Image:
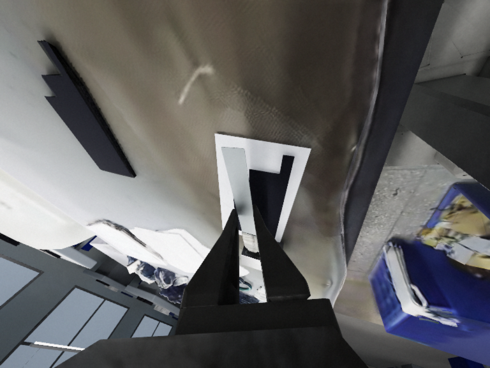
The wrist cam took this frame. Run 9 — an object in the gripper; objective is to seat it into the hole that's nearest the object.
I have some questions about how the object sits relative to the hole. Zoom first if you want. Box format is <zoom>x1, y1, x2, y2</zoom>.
<zoom>210, 190, 310, 290</zoom>
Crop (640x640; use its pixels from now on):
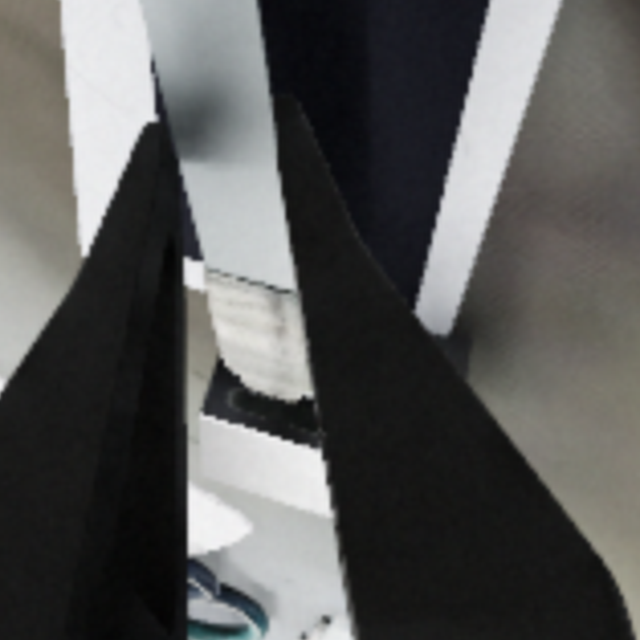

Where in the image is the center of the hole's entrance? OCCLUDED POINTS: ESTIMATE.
[281, 411]

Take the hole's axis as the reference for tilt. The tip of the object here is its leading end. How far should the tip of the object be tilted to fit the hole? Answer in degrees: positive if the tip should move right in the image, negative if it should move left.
-7°

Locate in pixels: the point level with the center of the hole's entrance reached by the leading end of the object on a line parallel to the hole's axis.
[272, 411]

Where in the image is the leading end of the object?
[273, 391]

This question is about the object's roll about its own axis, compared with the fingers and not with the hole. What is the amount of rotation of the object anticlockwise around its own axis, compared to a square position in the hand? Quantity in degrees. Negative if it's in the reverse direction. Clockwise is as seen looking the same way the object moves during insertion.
-23

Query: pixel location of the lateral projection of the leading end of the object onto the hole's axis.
[282, 392]

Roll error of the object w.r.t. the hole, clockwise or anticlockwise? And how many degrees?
Clockwise, 3°

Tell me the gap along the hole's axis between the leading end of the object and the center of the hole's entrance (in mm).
9 mm

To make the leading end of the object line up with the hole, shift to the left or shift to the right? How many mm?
Right, 2 mm

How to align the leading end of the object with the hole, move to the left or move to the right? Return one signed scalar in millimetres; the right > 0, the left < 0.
2

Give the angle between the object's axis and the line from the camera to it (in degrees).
25°

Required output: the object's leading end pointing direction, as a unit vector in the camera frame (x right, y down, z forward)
[0.12, 0.75, 0.65]
